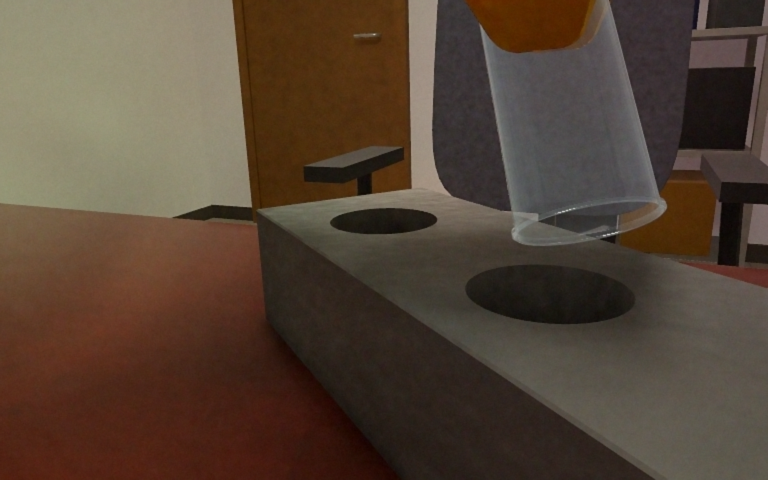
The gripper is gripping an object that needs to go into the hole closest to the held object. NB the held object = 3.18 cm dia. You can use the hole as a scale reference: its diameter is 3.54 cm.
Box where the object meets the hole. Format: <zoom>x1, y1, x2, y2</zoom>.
<zoom>358, 30, 768, 440</zoom>
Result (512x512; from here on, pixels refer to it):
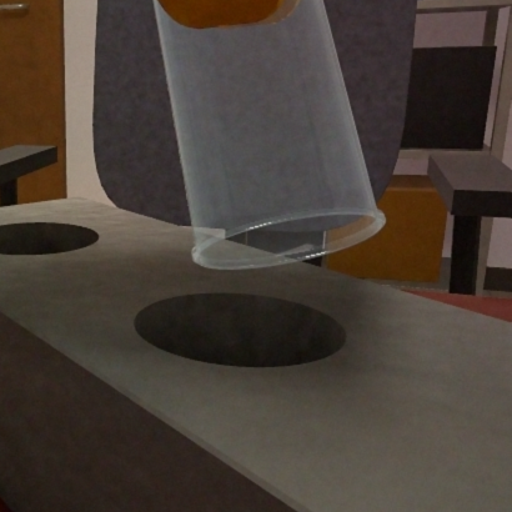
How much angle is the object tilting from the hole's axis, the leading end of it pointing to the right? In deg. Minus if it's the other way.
15
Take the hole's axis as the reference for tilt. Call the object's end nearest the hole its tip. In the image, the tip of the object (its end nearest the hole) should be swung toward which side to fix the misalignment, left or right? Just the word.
left
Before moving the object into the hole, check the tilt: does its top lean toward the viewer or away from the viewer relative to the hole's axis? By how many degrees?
away, 1°
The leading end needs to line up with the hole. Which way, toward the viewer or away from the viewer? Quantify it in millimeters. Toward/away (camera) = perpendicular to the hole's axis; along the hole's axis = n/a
toward, 4.6 mm
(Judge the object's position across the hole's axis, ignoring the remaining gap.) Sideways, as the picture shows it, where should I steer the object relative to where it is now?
Further left
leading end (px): [285, 240]
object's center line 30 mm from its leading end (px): [248, 66]
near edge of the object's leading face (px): [286, 265]
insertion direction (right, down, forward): [0.03, 0.96, 0.28]
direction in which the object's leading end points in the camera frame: [0.27, 0.95, 0.18]
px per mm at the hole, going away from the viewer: 2.0
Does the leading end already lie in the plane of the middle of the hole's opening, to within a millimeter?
no
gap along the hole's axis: 14.4 mm
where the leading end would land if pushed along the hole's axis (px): [279, 319]
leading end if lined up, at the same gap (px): [240, 245]
